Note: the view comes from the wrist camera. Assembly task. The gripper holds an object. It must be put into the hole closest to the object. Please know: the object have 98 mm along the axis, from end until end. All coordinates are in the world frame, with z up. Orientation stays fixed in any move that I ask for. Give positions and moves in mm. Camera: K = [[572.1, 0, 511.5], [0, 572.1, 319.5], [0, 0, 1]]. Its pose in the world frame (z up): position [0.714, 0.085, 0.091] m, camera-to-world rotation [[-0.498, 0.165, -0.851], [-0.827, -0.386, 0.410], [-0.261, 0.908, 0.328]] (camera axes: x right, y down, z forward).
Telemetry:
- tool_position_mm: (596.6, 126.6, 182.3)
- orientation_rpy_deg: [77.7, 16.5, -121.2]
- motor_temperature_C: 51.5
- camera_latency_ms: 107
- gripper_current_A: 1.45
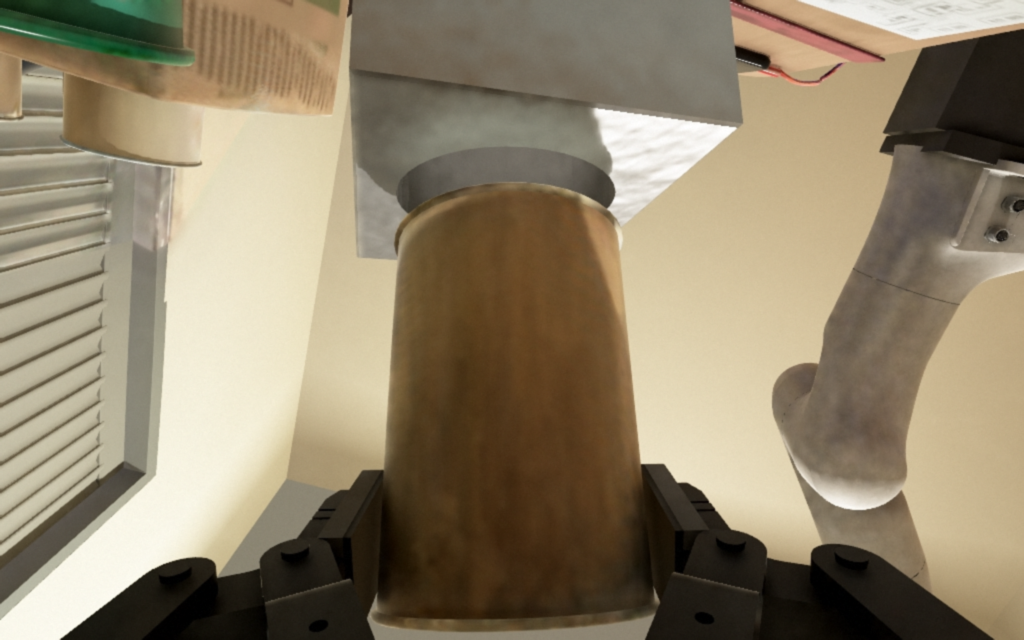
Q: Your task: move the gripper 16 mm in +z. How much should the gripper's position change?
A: (0.0, 0.0, 16.0)
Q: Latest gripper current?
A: 1.45 A
